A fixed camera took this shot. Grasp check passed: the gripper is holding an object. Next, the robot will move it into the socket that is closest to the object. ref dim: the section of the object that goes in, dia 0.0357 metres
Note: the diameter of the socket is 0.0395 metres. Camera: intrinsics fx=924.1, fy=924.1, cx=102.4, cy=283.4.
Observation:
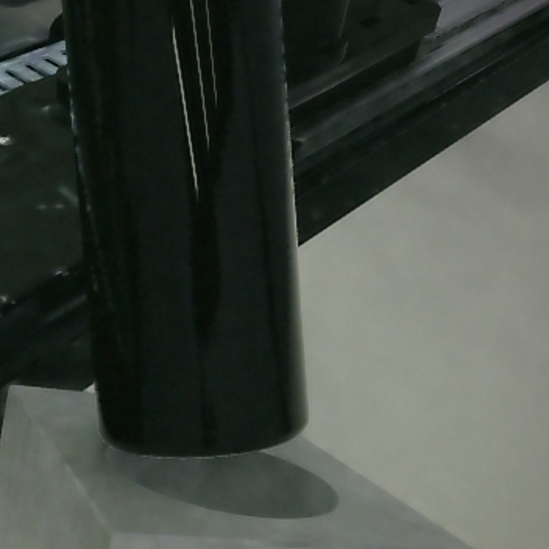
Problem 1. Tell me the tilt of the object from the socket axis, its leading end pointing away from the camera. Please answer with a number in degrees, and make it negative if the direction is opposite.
0.0
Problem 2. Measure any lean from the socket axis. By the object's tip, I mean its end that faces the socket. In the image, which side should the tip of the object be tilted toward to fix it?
Left
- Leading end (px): [203, 433]
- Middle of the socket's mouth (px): [220, 472]
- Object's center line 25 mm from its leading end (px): [192, 287]
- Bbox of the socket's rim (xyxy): [105, 435, 338, 518]
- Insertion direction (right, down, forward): [-0.17, 0.98, 0.11]
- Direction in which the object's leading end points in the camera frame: [0.08, 0.99, 0.07]
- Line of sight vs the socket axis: 73.6°
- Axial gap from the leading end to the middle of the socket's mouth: 5.8 mm
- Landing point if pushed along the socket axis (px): [197, 466]
